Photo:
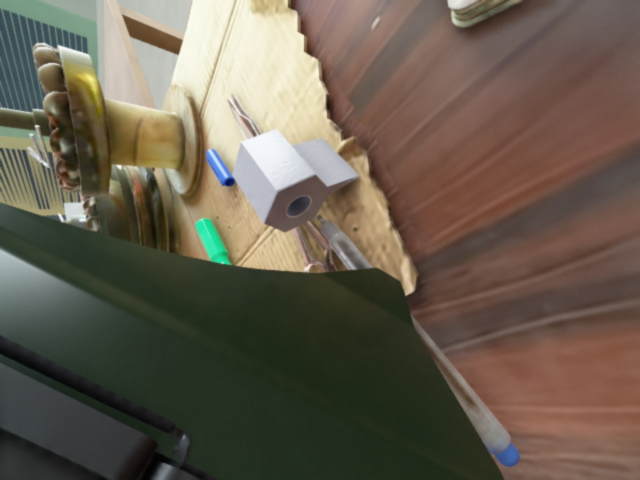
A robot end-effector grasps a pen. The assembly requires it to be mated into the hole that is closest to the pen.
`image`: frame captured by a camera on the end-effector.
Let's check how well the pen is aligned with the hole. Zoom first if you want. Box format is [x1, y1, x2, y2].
[260, 170, 360, 270]
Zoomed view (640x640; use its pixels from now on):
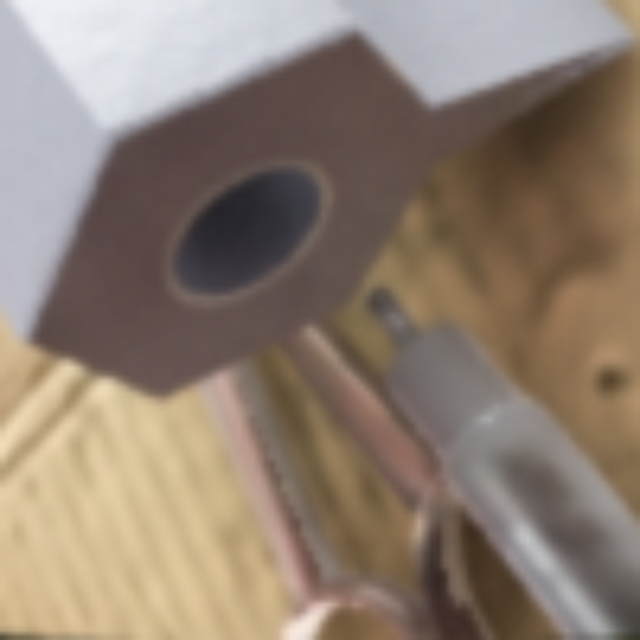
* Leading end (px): (371, 291)
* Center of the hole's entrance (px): (249, 234)
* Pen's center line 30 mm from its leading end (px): (594, 572)
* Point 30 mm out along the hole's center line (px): (474, 531)
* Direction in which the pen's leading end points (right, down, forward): [-0.55, -0.73, 0.41]
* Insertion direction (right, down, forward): [-0.55, -0.73, 0.40]
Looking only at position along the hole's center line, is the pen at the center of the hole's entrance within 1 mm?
No
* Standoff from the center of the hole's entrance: 5 mm
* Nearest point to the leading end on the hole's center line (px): (280, 275)
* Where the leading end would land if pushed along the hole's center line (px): (341, 253)
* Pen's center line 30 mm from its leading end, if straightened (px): (594, 574)
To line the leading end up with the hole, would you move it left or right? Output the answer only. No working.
Left
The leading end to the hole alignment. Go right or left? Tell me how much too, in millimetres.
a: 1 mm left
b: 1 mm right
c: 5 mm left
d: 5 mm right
c
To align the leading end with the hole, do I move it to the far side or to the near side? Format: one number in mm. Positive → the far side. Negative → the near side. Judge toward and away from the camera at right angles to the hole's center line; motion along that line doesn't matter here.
-11
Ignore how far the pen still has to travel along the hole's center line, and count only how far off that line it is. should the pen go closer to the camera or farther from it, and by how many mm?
closer to the camera, 11 mm
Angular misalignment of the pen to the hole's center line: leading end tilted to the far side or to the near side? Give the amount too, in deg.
0°
